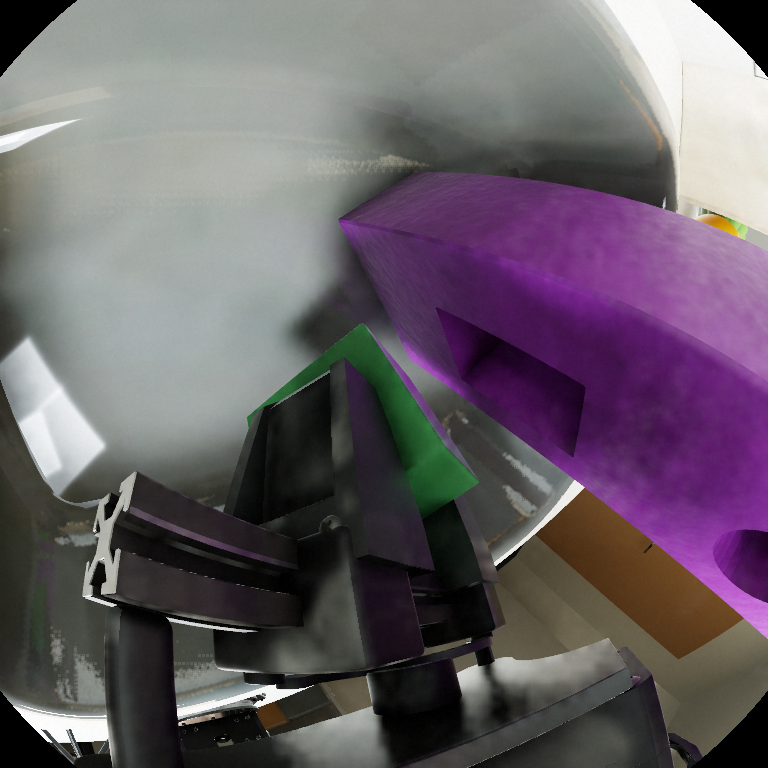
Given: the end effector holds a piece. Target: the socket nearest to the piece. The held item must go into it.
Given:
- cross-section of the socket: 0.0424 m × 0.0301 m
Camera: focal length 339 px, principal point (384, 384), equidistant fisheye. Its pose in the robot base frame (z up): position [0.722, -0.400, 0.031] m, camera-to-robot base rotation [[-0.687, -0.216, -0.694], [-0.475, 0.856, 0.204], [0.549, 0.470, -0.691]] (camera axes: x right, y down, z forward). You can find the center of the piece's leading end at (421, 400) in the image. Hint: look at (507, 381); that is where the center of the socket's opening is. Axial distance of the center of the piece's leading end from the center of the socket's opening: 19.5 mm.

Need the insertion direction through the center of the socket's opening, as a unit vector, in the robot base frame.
[-0.48, -0.88, 0.00]
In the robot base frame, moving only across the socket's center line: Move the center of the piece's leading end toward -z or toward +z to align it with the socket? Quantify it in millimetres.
7.5 mm +z
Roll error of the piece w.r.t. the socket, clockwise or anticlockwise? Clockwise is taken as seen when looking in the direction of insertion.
clockwise
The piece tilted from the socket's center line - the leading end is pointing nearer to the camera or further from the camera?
nearer
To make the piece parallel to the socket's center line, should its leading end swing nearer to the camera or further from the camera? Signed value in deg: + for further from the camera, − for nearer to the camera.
14
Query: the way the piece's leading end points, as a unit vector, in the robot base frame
[-0.34, -0.91, 0.23]
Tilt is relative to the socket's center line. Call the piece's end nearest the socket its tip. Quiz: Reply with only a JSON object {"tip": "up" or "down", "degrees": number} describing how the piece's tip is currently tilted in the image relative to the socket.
{"tip": "down", "degrees": 7}
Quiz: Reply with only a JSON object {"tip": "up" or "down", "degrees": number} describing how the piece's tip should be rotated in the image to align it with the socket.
{"tip": "up", "degrees": 7}
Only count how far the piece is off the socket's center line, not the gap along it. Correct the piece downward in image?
Yes
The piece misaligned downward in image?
No
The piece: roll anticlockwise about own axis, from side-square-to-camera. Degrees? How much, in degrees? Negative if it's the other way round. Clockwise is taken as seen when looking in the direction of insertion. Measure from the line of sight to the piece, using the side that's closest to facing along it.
36
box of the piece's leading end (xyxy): [362, 321, 480, 482]
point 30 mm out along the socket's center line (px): (418, 469)
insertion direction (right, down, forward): [0.74, -0.65, 0.15]
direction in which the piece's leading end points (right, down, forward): [0.79, -0.60, -0.12]
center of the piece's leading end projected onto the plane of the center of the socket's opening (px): (480, 346)
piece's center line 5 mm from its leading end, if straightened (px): (404, 415)
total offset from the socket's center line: 11.1 mm
